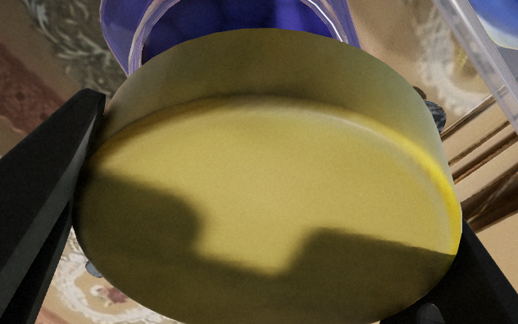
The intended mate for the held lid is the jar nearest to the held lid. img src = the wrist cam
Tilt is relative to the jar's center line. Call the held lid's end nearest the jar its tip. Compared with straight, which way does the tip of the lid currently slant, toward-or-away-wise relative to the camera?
Toward the camera
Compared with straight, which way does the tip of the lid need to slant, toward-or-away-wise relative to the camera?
Away from the camera
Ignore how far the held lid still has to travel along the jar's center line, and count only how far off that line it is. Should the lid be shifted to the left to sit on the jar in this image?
Yes
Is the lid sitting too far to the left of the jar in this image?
No
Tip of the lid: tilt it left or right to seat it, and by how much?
Left by 5.4°
